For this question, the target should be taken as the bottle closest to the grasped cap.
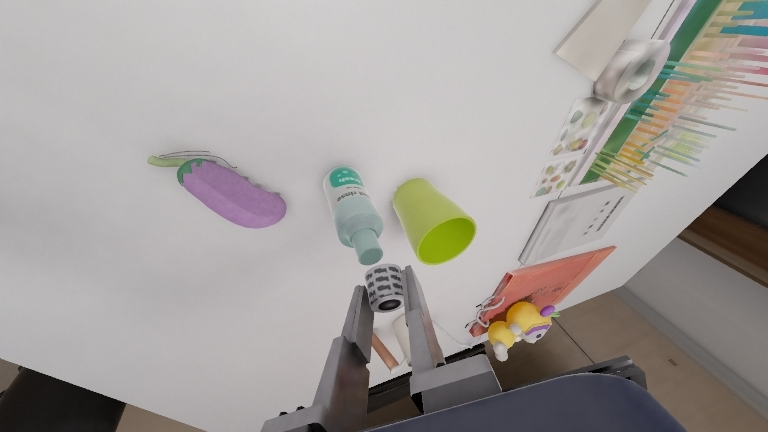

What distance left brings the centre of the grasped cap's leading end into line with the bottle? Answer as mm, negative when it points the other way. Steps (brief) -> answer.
Leading end at [383, 274], bottle at [371, 256]
Gap along the axis ≈ 17.7 mm
Pushed straight on, it lands at [375, 256]
Its miss has a component of 4.7 px right
Scale that way ≈ 1.3 px/mm
Offset = 4.7 / 1.3 = 3.6 mm
Answer: +3.6
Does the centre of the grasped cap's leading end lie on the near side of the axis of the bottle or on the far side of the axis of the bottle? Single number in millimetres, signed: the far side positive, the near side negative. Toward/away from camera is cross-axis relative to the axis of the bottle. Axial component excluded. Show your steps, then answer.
Leading end at [383, 274], bottle at [371, 256]
Gap along the axis ≈ 17.7 mm
Pushed straight on, it lands at [375, 256]
Its miss has a component of 1.6 px to the far side
Scale that way ≈ 0.82 px/mm
Offset = 1.6 / 0.82 = 2.0 mm
Answer: +2.0
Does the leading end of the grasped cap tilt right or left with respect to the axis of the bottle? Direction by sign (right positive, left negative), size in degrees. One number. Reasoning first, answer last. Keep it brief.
Leading end at [383, 274]
20 mm back along its center line: [388, 300]
If it were straight, that would be at [392, 298]
The difference has a component of 4.5 px left
At about 1.51 px/mm, that's 4.5 / 1.51 = 3.0 mm
Its tail end leans asin(3.0 / 20) = 9° that way, so its leading end points right
Answer: +9
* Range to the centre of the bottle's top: 18.7 cm
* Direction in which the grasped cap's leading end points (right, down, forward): [-0.19, -0.70, 0.69]
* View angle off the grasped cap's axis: 59 deg
